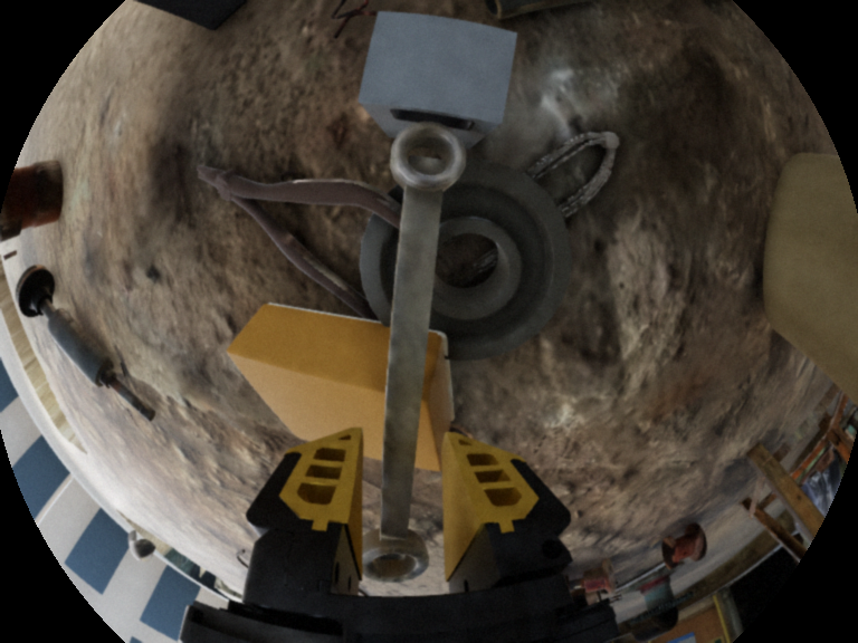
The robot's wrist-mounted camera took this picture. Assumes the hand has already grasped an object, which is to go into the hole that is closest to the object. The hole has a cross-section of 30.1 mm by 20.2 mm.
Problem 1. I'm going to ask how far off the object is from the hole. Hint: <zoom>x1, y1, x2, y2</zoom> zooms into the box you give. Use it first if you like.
<zoom>270, 70, 600, 400</zoom>
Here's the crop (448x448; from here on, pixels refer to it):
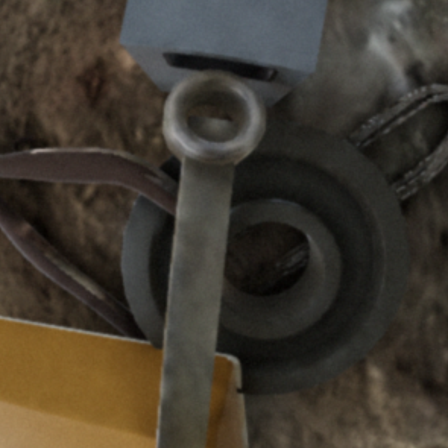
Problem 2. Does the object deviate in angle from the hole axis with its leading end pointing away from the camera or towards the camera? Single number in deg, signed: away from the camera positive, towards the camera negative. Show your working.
If it were straight, the object would be seen about 80° from end-on
It's seen about 62° from end-on
Its rear end leans 80 - 62 = 18° towards the camera, so its leading end points away from the camera
Answer: 18
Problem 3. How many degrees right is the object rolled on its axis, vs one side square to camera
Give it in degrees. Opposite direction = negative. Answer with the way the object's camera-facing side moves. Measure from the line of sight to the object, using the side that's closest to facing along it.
8
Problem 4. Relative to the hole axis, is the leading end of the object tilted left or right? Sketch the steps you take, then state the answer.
Leading end at [216, 79]
50 mm back along its center line: [201, 244]
If it were straight, that would be at [189, 240]
The difference has a component of 11.5 px right
At about 3.45 px/mm, that's 11.5 / 3.45 = 3.3 mm
Its rear end leans asin(3.3 / 50) = 4° that way, so its leading end points left
Answer: left
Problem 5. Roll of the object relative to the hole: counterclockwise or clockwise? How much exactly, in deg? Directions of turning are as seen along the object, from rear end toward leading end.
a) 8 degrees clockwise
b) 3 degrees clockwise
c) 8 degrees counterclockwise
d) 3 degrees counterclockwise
a
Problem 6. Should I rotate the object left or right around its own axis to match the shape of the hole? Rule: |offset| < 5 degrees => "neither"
left
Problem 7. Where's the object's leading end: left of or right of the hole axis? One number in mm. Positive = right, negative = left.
-0.5
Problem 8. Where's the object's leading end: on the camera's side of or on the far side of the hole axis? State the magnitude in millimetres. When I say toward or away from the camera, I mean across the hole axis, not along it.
Can't tell exactly from this view: probably between 9.0 mm to the camera's side and 1.0 mm to the far side. I'd look again from closer, or from another side.
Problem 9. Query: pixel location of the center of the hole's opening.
[220, 66]
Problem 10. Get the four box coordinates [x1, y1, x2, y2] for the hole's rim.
[166, 52, 275, 81]
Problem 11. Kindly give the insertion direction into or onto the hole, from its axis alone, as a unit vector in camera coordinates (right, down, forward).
[0.16, -0.89, -0.43]
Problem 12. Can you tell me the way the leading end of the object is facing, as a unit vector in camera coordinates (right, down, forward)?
[0.08, -0.99, -0.15]
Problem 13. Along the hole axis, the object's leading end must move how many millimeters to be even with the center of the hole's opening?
4.6 mm
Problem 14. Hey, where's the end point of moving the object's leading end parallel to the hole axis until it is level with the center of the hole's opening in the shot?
[219, 64]
